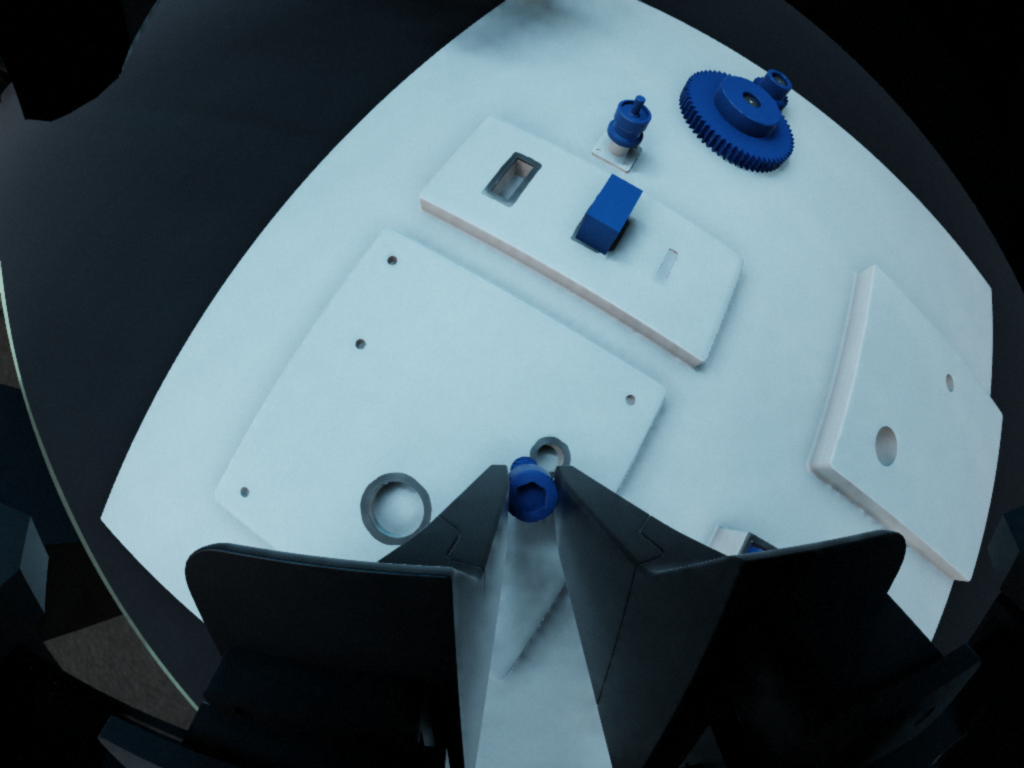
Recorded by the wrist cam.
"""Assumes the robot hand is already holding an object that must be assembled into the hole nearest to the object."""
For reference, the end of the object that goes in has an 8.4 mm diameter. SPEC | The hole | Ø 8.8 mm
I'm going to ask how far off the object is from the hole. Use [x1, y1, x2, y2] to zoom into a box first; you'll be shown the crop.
[440, 400, 570, 530]
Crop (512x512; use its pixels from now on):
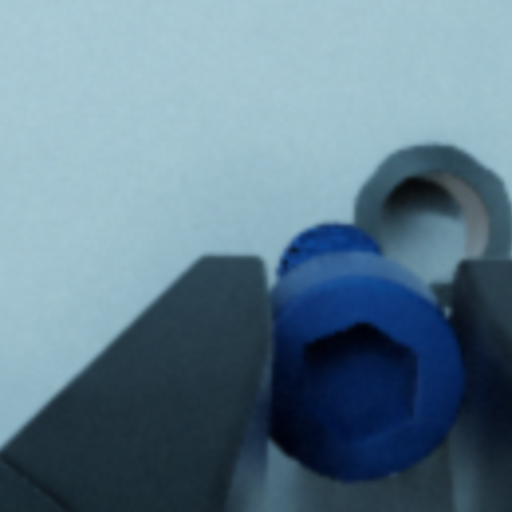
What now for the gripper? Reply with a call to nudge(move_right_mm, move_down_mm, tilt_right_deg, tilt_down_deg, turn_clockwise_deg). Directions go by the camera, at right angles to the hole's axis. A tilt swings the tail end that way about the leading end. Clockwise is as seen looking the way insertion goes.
nudge(8.2, -3.6, 3, -12, 0)
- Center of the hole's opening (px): [434, 227]
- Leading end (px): [332, 275]
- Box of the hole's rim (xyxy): [378, 171, 490, 283]
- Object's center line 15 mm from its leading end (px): [345, 322]
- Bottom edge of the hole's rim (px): [434, 285]
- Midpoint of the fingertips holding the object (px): [336, 334]
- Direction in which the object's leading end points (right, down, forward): [-0.03, -0.02, 1.00]
